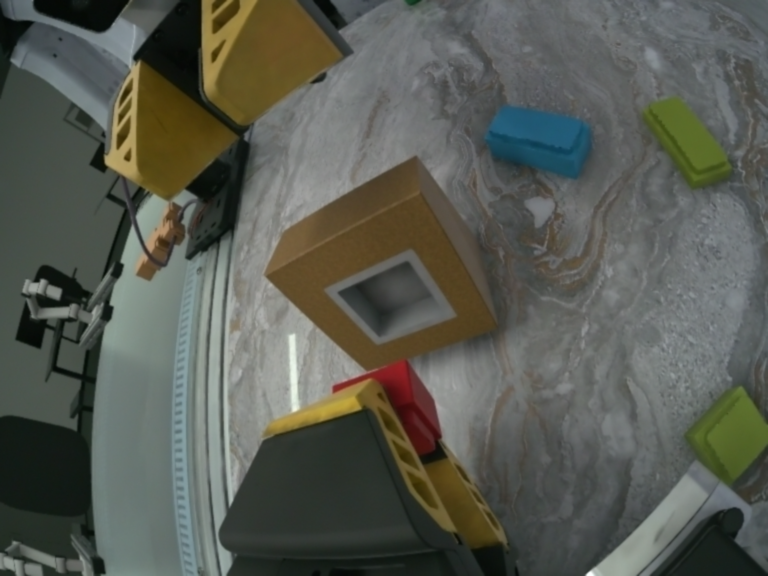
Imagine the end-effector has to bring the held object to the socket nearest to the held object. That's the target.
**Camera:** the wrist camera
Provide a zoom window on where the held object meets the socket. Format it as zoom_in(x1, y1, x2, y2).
zoom_in(270, 170, 570, 470)
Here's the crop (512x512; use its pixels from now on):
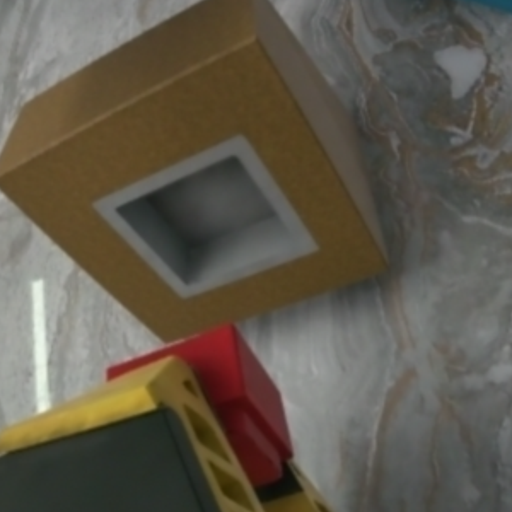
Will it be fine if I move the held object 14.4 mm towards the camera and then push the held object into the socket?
Not yet. Tilt the held object's back end 7° left and 6° away from the camera, pivoting on its leading end. Turn it 6° counterclockwise, as seen from its back end. Then make that move, and guide it straight in.
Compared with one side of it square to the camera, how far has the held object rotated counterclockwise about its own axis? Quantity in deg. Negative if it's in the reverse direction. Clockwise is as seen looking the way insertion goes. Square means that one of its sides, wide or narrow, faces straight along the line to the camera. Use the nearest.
22
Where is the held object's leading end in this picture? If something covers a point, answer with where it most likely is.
[197, 382]
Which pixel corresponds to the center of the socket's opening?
[208, 227]
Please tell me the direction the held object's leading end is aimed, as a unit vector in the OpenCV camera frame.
[-0.08, -0.59, 0.81]
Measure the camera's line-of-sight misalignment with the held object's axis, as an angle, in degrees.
54°
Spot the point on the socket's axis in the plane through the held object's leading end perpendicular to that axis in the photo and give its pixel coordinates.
[203, 350]
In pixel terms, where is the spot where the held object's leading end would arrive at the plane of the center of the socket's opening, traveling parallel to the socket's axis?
[203, 264]
